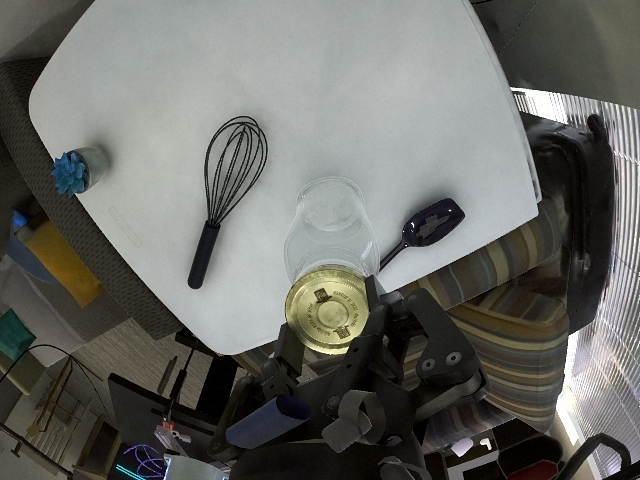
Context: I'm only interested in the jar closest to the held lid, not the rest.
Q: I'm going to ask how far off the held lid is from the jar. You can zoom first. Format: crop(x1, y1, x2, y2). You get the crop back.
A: crop(280, 230, 420, 370)
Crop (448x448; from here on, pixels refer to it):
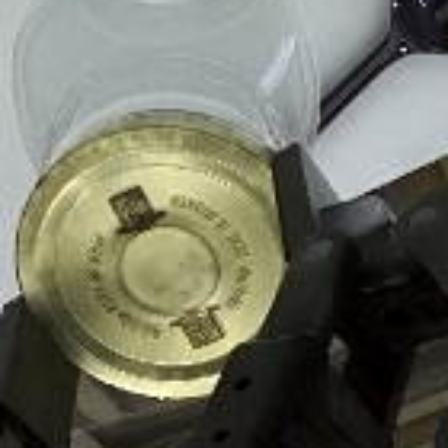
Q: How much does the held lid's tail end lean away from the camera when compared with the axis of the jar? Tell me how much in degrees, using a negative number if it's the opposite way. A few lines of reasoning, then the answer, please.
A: Leading end at [171, 250]
10 mm back along its center line: [166, 270]
If it were straight, that would be at [171, 281]
The difference has a component of 9.1 px nearer to the camera
At about 3.46 px/mm, that's 9.1 / 3.46 = 2.6 mm
Its tail end leans asin(2.6 / 10) = 15° that way, so its leading end points further from the camera
Answer: -15
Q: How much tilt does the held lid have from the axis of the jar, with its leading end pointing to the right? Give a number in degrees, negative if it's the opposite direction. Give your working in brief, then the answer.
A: Leading end at [171, 250]
10 mm back along its center line: [166, 270]
If it were straight, that would be at [171, 281]
The difference has a component of 5.7 px to the left
At about 4.76 px/mm, that's 5.7 / 4.76 = 1.2 mm
Its tail end leans asin(1.2 / 10) = 7° that way, so its leading end points to the right
Answer: 7
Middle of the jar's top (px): [168, 198]
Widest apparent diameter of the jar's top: 251 px
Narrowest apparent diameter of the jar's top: 198 px
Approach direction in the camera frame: [0.03, -0.47, 0.88]
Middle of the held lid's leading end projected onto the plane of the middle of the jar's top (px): [170, 198]
